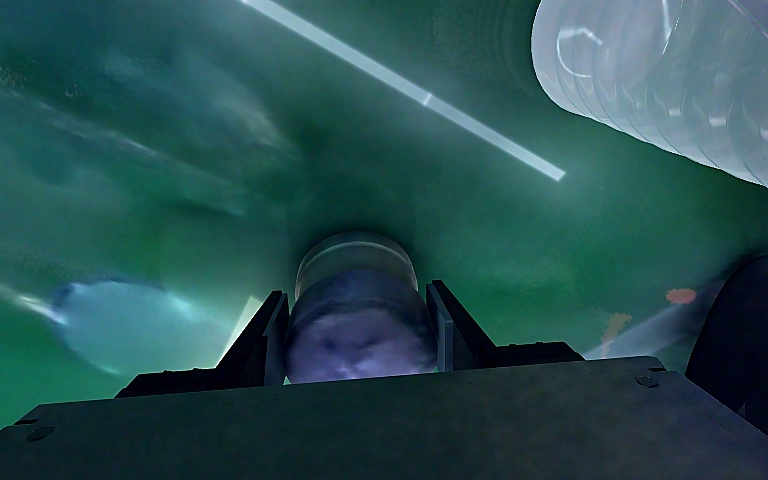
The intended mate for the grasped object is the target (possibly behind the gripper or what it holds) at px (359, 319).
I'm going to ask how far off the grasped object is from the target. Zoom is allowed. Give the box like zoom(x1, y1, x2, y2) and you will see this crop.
zoom(230, 170, 500, 440)
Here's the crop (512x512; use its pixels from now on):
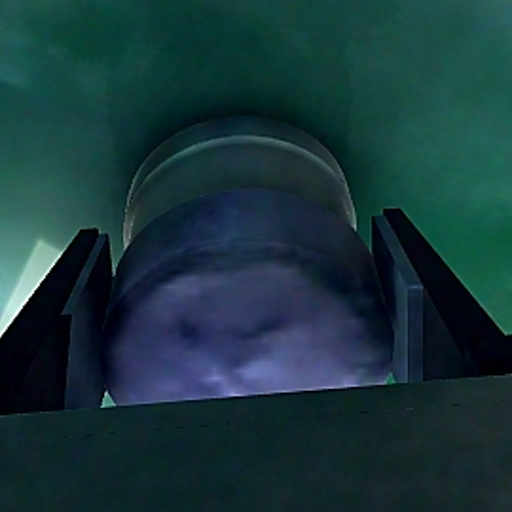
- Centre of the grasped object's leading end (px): (247,300)
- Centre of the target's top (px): (245,284)
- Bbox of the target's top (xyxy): [124, 186, 361, 367]
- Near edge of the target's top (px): (237,185)
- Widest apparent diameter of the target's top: 238 px
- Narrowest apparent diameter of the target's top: 180 px
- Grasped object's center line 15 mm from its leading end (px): (248,348)
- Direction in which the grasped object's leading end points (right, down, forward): [-0.08, -0.49, 0.87]
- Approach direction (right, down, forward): [-0.11, -0.50, 0.86]
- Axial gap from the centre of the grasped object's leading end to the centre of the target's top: 8 mm
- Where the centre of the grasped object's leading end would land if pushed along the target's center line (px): (245,276)
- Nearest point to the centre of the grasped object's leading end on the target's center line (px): (247,308)
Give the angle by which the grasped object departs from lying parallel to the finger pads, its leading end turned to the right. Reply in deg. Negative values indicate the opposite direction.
0
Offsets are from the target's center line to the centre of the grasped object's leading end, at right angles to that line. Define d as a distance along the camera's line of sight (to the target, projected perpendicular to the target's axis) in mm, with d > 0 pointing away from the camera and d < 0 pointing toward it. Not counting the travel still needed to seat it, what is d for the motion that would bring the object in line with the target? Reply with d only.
3
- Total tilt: 2 degrees
